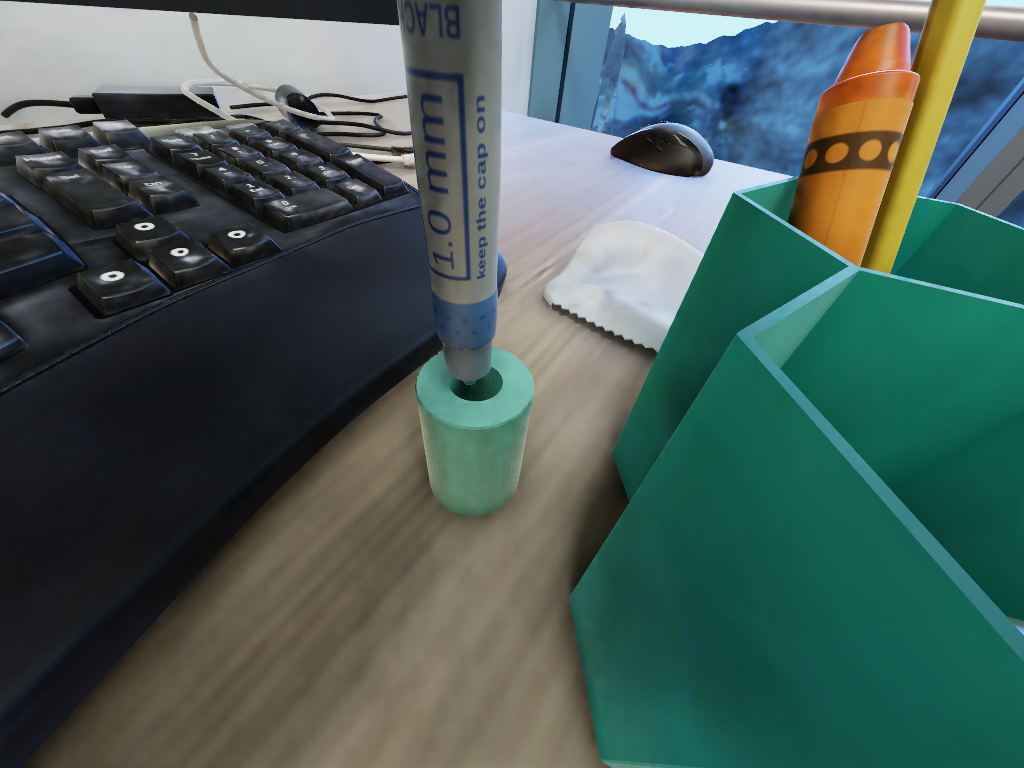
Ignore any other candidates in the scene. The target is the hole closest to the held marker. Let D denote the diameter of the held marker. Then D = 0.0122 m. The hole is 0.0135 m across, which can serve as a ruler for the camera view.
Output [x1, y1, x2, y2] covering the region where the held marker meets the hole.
[340, 200, 610, 470]
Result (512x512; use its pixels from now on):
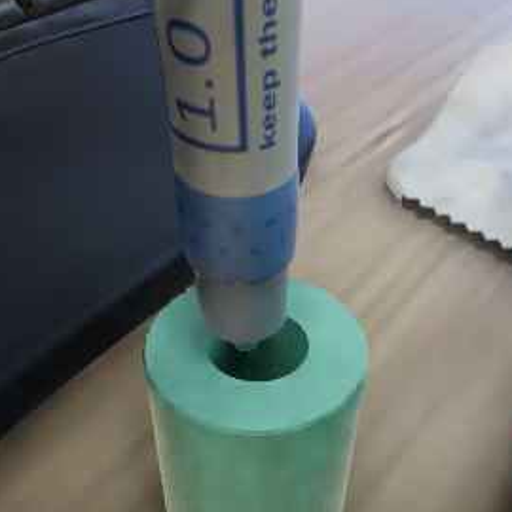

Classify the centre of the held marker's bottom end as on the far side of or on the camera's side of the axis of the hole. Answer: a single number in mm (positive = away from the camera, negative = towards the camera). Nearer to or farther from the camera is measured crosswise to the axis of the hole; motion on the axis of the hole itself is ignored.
-2.7

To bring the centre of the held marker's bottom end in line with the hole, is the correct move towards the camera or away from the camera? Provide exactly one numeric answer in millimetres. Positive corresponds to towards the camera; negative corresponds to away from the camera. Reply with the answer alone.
-2.7

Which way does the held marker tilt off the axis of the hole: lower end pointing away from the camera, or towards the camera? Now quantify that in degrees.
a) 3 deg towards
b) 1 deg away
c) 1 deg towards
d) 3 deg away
d

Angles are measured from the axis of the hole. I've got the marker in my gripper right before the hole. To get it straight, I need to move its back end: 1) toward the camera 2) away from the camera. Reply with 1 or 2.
2

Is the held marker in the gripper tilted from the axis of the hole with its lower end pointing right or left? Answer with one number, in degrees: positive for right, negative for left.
2

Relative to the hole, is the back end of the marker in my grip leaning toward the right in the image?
No
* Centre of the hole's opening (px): (257, 343)
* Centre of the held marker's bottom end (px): (245, 347)
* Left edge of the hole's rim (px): (205, 343)
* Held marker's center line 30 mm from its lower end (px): (235, 133)
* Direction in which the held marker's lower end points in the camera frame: [-0.05, 0.66, 0.75]
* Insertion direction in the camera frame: [-0.08, 0.71, 0.70]
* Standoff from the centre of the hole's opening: 2.0 mm
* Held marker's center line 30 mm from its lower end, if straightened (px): (244, 123)
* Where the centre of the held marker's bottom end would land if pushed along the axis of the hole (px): (245, 358)
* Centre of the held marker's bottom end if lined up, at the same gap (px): (257, 332)
